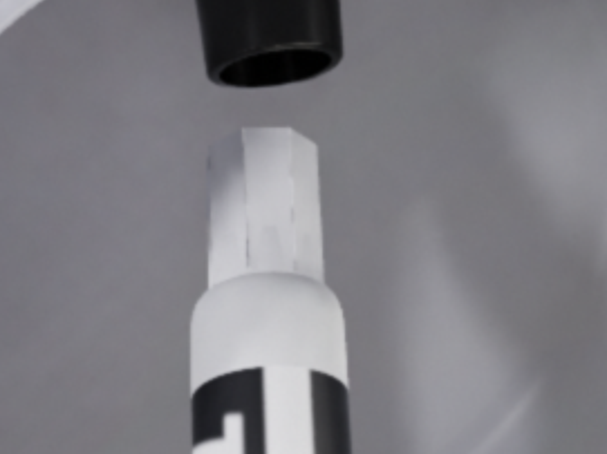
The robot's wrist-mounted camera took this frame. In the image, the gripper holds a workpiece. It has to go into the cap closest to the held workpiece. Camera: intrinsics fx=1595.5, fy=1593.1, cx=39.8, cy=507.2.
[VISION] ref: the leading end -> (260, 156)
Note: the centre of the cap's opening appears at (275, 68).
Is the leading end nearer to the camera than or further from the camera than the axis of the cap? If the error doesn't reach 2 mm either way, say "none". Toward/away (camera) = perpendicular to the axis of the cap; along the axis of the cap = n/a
Nearer
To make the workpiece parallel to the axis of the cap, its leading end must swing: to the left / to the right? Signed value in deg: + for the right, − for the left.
-3
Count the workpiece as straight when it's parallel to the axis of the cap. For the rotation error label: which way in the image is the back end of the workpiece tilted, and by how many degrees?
Left, 3°
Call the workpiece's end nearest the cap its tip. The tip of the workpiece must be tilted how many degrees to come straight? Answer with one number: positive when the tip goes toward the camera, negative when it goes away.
+18°
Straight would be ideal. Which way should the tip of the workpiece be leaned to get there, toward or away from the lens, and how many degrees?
Toward the lens, 18°
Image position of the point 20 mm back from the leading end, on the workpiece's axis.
(266, 312)
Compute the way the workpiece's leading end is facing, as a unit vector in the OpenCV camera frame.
[0.01, -0.94, 0.34]
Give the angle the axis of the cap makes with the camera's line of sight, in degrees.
73
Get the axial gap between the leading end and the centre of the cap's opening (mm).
11.3
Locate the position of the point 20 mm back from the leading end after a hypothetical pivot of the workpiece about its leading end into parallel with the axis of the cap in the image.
(279, 327)
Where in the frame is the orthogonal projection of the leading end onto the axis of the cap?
(285, 162)
